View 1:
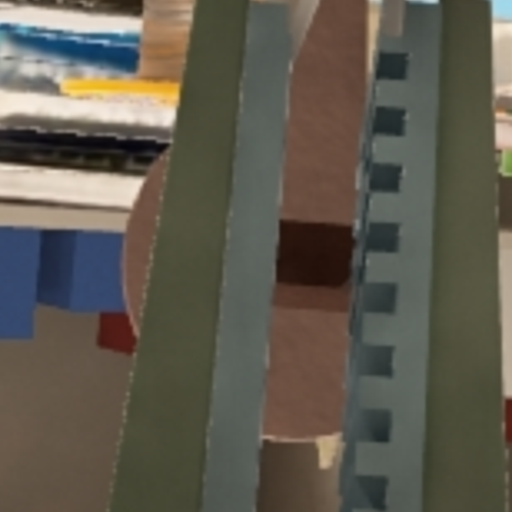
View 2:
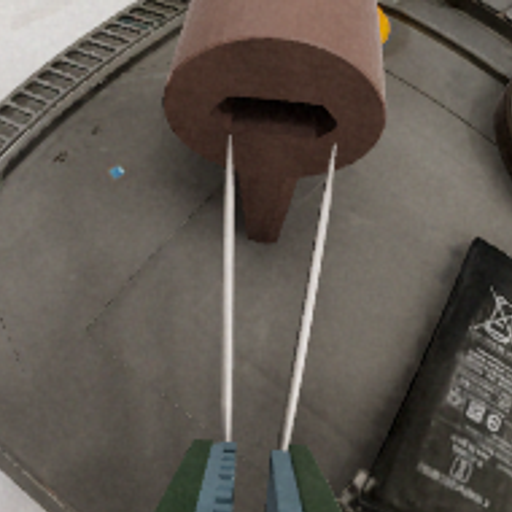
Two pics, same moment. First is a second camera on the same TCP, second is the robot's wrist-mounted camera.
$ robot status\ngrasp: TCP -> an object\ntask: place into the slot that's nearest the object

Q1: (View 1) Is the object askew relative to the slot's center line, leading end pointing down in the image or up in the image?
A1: down
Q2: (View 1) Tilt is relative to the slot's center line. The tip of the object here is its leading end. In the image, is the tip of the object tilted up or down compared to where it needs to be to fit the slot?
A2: down
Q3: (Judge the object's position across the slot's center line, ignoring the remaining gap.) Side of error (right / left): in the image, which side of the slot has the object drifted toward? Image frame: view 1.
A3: Left
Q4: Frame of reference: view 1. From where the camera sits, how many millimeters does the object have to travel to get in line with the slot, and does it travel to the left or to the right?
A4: 2 mm, to the right
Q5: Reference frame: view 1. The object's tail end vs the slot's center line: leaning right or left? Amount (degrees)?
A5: right, 1°
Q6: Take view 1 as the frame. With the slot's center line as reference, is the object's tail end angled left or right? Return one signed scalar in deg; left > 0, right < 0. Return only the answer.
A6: -1
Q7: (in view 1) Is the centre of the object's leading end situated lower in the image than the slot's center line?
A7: no
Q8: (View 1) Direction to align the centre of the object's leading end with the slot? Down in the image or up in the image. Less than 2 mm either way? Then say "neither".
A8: down
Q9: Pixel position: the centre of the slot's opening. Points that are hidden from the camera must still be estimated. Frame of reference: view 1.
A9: (298, 264)
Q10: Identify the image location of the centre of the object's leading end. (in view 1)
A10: (284, 241)
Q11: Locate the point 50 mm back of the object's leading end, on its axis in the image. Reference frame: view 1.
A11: (317, 107)
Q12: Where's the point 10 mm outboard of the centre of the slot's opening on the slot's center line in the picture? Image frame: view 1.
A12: (303, 270)
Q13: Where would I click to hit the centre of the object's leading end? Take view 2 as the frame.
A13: (282, 139)
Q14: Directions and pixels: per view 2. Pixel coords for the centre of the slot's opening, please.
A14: (273, 117)
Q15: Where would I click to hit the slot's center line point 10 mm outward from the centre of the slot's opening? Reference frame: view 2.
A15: (269, 156)
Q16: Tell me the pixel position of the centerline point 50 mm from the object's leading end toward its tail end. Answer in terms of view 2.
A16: (258, 403)
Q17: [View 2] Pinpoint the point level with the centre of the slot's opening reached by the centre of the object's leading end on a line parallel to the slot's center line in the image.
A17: (283, 127)
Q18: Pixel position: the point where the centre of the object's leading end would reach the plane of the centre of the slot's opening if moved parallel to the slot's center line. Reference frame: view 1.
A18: (283, 240)
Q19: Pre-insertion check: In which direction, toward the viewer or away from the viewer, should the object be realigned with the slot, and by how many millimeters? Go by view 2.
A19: Toward the viewer, 3 mm
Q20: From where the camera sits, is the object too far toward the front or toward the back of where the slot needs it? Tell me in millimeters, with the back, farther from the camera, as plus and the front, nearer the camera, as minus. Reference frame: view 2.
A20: +3 mm
